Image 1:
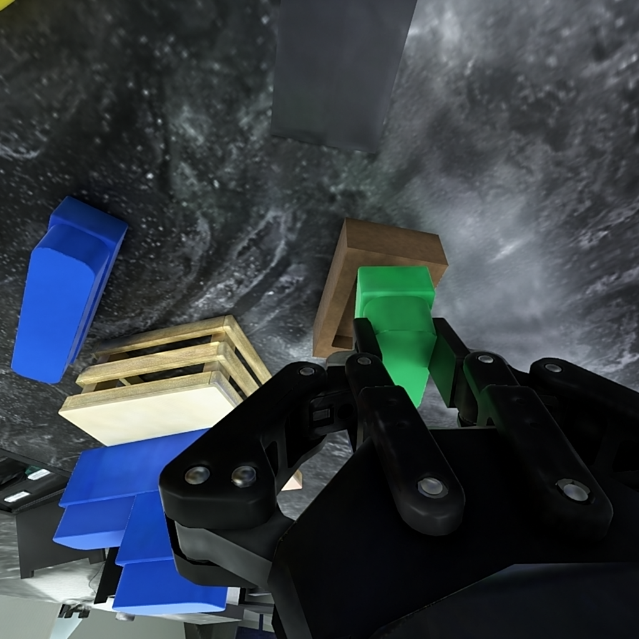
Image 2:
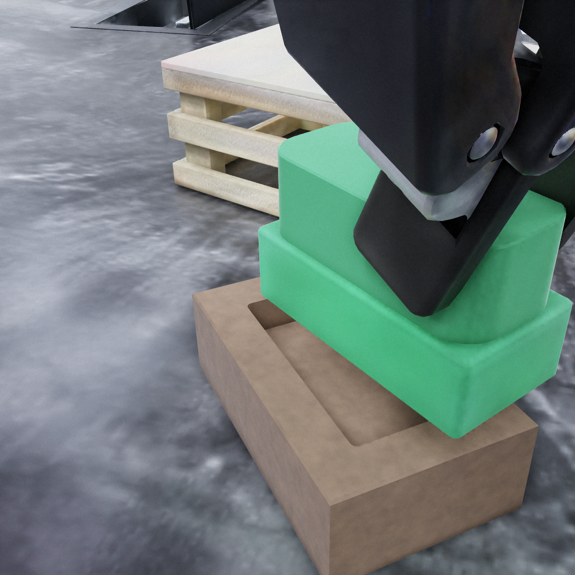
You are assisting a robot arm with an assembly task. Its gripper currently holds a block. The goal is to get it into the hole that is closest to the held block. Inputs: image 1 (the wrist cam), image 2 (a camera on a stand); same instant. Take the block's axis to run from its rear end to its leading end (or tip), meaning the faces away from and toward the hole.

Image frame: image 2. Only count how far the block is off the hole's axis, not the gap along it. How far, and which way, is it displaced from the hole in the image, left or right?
11 mm right
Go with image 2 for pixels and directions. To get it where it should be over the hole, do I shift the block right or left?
left
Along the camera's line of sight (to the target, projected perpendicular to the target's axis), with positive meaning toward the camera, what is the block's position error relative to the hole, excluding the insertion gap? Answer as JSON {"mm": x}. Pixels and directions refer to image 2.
{"mm": 18}
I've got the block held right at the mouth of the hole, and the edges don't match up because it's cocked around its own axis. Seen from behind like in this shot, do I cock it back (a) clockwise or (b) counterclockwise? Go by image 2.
a
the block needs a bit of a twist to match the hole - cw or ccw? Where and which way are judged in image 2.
cw
